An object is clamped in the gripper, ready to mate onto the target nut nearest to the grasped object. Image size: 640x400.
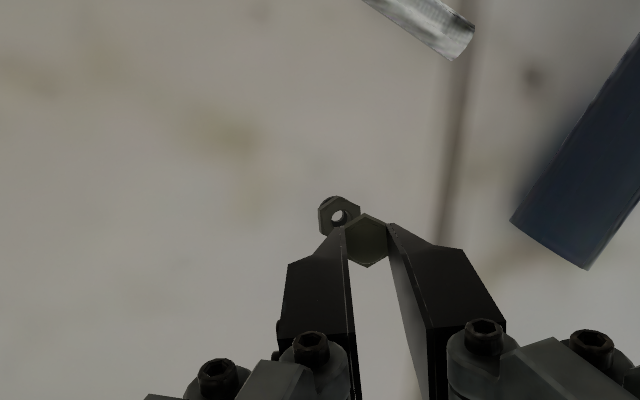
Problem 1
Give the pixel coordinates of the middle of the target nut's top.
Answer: (341, 220)
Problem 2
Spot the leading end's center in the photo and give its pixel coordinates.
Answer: (365, 237)
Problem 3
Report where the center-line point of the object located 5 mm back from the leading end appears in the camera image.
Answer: (366, 244)
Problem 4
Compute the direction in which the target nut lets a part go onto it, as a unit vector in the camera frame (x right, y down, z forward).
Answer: [-0.17, -0.11, 0.98]
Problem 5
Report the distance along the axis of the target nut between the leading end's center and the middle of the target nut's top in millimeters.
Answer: Hard to tell when looking along the axis: about 15 to 33 mm. A look from the side would help.
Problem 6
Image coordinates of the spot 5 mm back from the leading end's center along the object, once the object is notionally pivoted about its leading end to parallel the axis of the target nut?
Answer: (369, 240)
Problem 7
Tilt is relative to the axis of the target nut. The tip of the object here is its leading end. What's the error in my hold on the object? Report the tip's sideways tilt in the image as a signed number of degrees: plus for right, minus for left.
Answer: 10°
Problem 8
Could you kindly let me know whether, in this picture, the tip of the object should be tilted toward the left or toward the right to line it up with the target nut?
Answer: The tip should be tilted toward the left.
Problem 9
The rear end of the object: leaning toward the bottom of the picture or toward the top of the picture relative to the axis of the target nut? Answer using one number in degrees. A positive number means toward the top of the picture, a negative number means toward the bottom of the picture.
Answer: -11
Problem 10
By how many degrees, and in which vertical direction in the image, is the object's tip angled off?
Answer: 11° up
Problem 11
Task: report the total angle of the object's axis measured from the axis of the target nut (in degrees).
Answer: 15°
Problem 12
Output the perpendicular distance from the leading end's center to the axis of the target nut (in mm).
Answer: 0 mm
